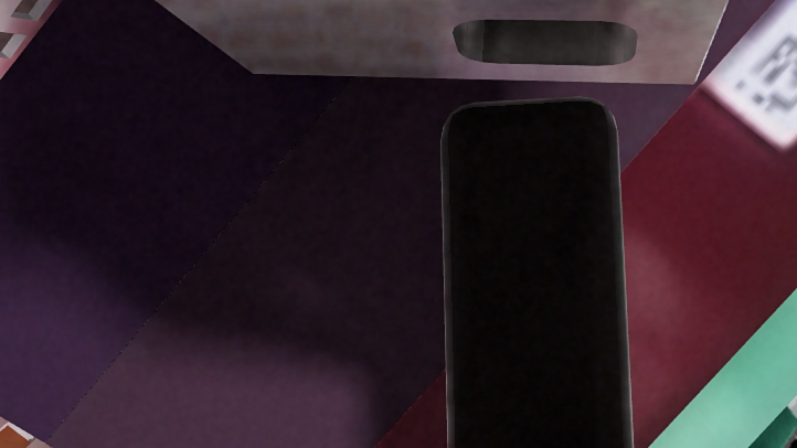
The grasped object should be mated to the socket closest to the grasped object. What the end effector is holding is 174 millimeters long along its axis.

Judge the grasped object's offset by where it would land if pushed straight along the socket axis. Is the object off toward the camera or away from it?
away
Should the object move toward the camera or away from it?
toward
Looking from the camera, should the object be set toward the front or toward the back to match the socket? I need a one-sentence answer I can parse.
It should be set toward the front.
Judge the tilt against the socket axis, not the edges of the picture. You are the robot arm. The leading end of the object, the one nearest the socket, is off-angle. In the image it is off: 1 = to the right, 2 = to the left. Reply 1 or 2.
2
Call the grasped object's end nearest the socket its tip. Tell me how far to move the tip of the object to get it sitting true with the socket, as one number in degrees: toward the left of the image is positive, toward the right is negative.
-5°
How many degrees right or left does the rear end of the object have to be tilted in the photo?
5° left.
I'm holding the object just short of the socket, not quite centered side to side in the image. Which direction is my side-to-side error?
Leftward.
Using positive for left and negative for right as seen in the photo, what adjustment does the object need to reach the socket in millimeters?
-2 mm
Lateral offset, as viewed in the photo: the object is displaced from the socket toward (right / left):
Left
